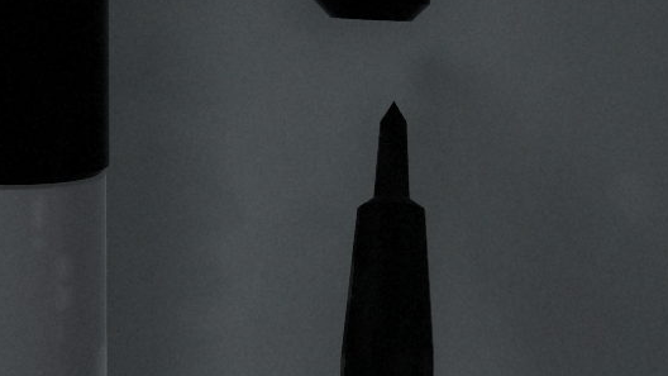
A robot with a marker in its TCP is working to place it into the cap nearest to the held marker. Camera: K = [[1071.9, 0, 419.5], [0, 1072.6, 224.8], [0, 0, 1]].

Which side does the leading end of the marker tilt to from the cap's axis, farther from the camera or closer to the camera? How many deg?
23.8° farther

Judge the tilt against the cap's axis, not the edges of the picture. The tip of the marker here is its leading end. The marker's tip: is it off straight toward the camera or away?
Away, by 23.8°.

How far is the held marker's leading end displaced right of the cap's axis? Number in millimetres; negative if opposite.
2

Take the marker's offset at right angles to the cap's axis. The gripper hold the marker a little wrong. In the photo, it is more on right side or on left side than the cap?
Right side

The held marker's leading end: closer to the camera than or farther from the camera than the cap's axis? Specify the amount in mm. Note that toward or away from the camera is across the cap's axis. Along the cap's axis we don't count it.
Unclear from this view: somewhere between 12 mm closer and 8 mm farther. A closer look or another angle would help.

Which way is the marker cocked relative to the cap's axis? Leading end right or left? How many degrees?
0.7° left

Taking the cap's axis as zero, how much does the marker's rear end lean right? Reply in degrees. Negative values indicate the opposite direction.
0.7

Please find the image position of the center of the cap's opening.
(370, 19)

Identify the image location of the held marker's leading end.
(394, 101)

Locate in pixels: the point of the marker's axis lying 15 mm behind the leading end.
(390, 265)

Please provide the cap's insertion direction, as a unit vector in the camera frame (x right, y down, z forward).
[0.05, -0.98, -0.21]

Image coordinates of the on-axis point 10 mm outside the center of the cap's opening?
(366, 133)

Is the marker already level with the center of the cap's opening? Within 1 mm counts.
No

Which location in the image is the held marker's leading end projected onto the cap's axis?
(367, 101)

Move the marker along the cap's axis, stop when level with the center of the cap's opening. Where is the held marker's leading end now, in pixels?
(397, 19)

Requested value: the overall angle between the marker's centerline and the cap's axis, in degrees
23.9
